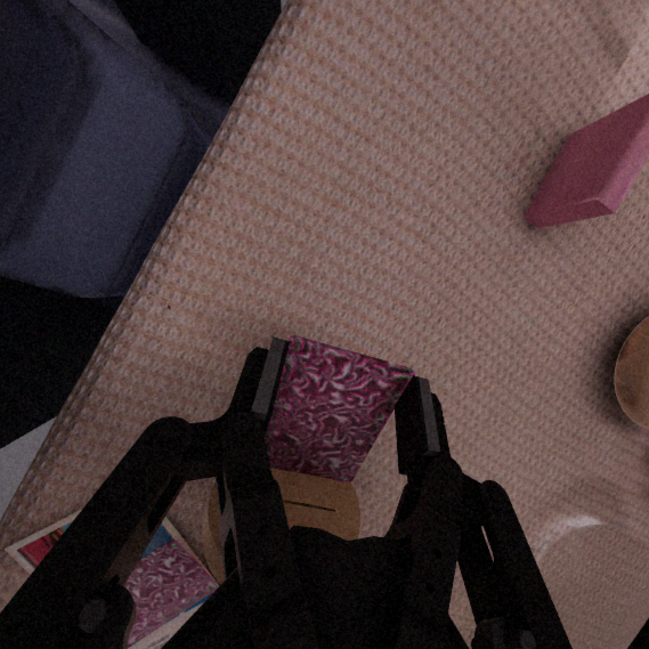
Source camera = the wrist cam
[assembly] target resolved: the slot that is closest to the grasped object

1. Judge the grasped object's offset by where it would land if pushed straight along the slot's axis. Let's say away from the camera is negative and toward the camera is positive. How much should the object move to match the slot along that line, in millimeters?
-4.5 mm
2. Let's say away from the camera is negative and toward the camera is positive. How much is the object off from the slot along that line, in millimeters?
+4.5 mm
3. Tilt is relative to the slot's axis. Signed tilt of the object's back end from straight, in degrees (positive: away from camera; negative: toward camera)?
-3.2°
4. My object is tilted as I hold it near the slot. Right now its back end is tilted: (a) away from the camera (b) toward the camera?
b
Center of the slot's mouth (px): (290, 502)
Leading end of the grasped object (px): (301, 473)
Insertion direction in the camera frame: [-0.36, 0.80, 0.48]
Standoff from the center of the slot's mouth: 33.1 mm
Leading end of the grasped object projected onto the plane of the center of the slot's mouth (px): (286, 508)
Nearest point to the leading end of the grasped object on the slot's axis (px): (305, 467)
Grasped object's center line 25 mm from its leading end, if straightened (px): (315, 443)
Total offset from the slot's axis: 4.6 mm
